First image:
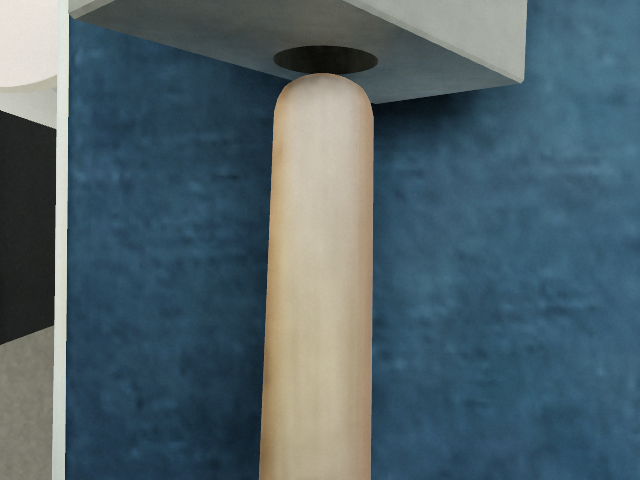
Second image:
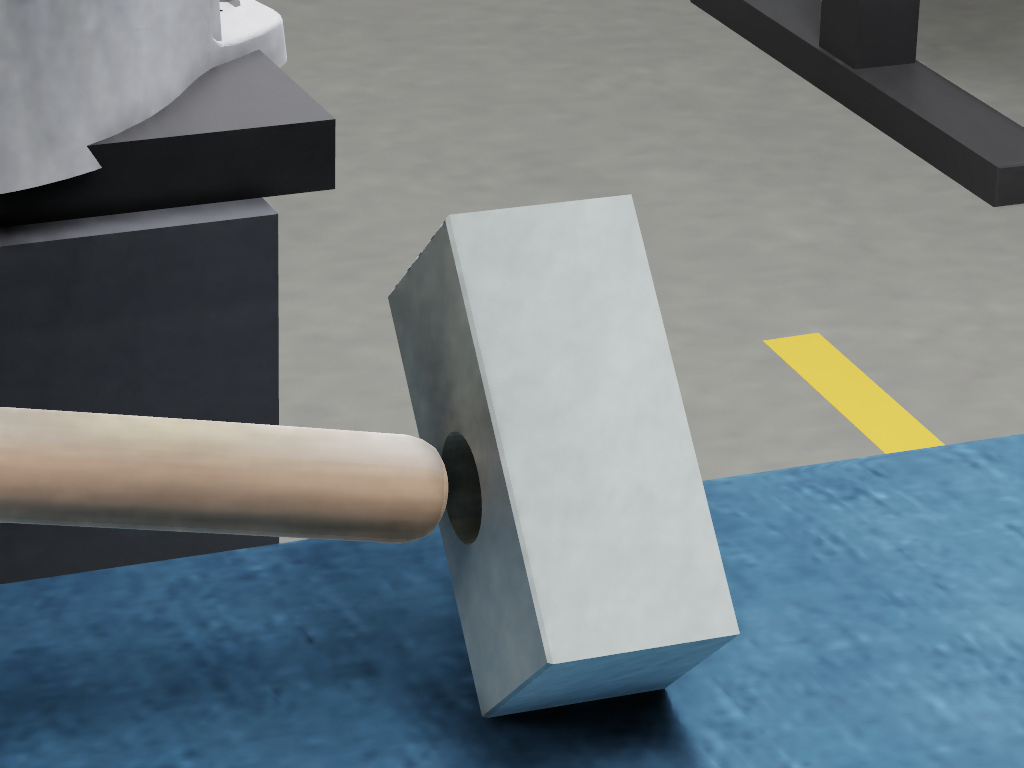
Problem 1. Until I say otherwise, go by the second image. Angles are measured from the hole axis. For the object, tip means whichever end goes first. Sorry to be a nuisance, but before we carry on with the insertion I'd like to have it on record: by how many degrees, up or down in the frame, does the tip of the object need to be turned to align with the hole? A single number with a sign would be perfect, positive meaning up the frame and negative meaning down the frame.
+10°

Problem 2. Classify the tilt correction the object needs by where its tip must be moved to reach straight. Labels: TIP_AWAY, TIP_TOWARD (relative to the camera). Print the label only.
TIP_TOWARD
